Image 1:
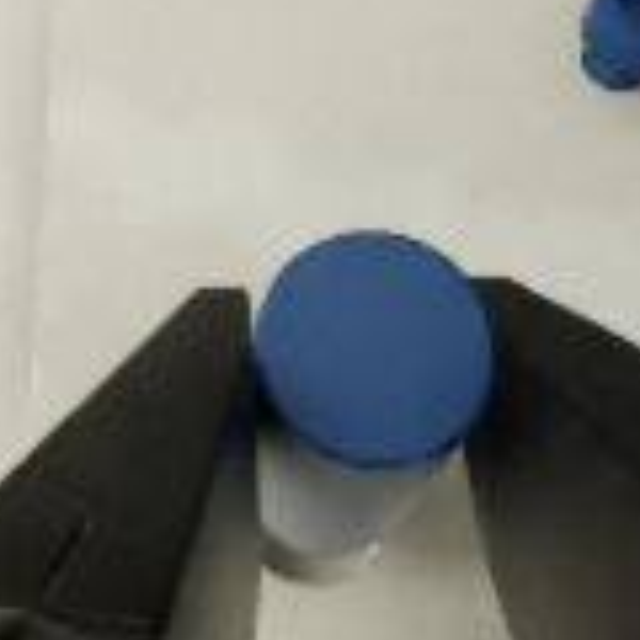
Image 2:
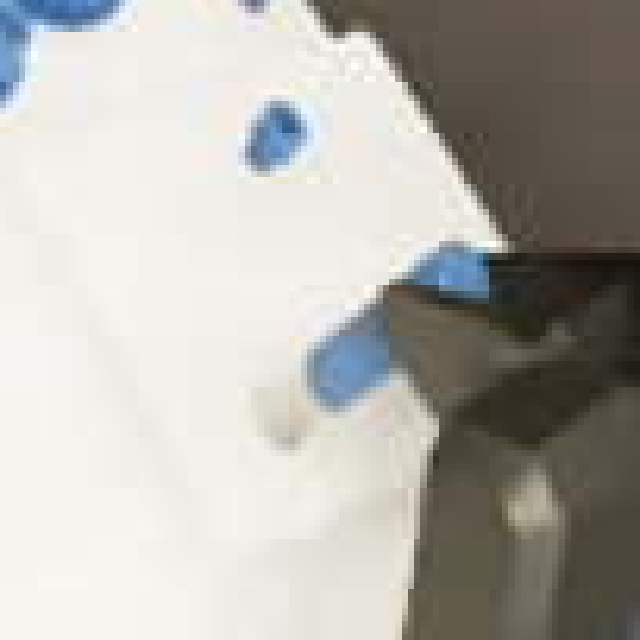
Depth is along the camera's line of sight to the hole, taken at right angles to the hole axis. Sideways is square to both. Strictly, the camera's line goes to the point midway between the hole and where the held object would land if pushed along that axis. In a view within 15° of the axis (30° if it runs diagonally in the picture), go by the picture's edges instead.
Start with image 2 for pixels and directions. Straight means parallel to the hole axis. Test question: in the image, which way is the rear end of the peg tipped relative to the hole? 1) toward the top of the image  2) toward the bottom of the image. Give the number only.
2
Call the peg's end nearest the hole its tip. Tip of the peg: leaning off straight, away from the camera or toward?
Away
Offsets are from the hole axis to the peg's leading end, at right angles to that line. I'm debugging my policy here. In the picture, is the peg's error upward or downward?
Downward
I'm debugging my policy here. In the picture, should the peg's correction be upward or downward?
Upward
